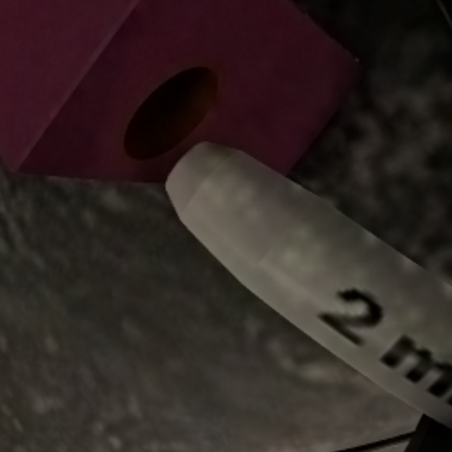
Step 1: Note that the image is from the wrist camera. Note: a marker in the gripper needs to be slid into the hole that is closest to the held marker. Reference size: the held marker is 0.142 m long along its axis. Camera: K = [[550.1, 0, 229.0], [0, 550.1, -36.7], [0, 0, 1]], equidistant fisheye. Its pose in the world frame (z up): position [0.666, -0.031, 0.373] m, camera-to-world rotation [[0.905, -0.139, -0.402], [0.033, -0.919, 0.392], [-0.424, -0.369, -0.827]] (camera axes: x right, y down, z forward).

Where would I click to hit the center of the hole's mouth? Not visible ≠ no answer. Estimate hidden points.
(172, 115)
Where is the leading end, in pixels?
(185, 165)
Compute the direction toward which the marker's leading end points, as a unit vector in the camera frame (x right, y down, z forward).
[-0.77, -0.48, 0.42]
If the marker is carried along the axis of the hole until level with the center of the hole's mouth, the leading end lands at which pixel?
(152, 131)
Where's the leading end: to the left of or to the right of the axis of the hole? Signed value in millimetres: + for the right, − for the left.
-4.6
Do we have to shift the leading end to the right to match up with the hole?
Yes
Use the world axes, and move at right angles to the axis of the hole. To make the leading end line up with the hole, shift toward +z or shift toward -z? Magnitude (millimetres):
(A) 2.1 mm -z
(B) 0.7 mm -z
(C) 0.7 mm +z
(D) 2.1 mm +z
A
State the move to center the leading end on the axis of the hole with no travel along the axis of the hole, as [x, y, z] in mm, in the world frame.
[2.7, 3.2, -2.1]
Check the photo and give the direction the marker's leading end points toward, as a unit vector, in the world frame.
[-0.80, 0.58, 0.15]
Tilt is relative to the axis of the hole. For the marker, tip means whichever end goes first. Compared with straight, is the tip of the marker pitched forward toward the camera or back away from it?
The tip is pitched forward toward the camera.
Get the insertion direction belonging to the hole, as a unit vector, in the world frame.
[-0.77, 0.64, 0.00]
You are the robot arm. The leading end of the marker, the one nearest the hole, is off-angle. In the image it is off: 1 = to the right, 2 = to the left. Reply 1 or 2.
2
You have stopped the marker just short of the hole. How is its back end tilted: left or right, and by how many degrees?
Right, 6°
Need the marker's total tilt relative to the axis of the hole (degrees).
9
